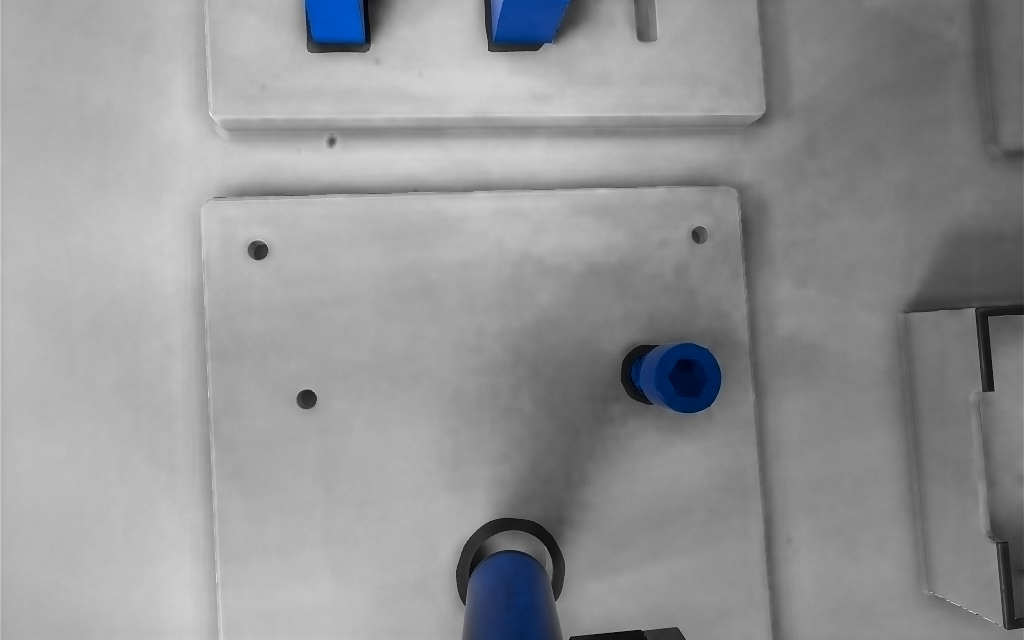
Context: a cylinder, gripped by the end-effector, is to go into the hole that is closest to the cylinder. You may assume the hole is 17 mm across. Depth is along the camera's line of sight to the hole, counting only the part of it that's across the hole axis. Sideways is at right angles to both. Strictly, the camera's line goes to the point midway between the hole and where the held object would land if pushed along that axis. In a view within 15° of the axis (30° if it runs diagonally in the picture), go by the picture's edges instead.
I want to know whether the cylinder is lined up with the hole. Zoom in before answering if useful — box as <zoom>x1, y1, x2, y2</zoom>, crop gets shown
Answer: <zoom>400, 480, 560, 640</zoom>
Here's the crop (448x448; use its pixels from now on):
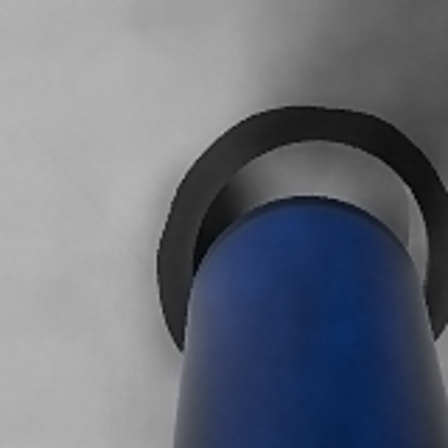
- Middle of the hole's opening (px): (312, 262)
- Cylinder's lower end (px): (306, 312)
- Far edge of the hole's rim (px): (355, 375)
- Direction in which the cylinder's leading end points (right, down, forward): [-0.03, 0.03, 1.00]
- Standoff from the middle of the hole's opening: 0.0074 m
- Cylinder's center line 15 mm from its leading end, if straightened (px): (343, 414)
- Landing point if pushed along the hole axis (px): (291, 271)

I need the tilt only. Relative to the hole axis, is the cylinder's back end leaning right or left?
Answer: Left

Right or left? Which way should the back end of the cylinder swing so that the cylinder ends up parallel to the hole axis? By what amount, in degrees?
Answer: Right, 7 deg

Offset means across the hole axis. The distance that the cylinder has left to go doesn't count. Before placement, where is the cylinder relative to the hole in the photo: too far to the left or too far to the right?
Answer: It's too far to the left.

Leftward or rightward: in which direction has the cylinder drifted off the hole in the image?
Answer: Leftward
